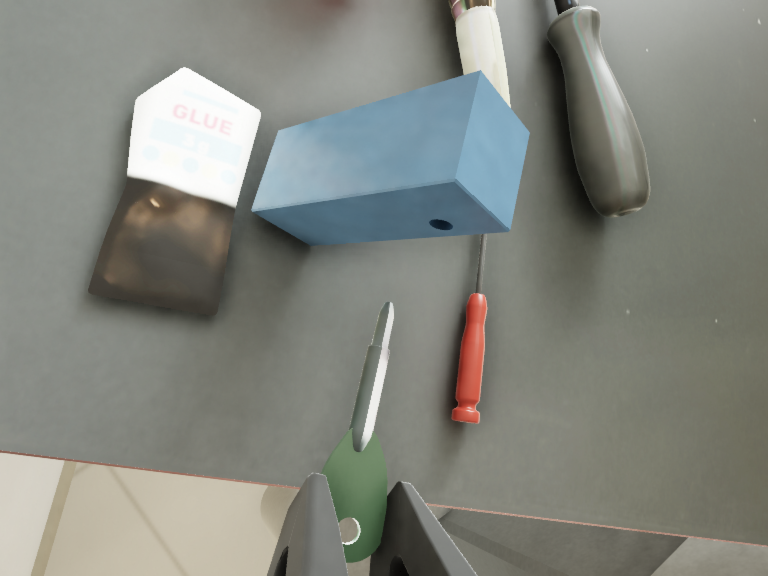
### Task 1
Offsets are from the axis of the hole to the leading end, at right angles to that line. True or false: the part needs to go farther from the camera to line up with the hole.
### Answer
False
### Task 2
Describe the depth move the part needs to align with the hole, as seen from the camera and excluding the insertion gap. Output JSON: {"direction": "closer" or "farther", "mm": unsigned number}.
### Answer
{"direction": "closer", "mm": 1.8}
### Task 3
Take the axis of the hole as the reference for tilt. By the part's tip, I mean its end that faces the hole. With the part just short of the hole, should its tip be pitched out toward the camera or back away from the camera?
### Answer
Out toward the camera
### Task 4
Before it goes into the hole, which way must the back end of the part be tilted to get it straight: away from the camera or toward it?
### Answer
The back end must be tilted 5° away from the camera.
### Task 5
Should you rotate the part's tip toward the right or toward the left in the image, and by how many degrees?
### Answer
Toward the right, 2°
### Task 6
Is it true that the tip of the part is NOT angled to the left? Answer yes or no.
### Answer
no
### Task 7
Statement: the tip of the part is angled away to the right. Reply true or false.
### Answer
false
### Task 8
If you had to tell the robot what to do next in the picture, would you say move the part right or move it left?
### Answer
I'd say move it right.
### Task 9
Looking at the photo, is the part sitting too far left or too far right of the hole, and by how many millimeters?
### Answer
Too far left, 8.3 mm
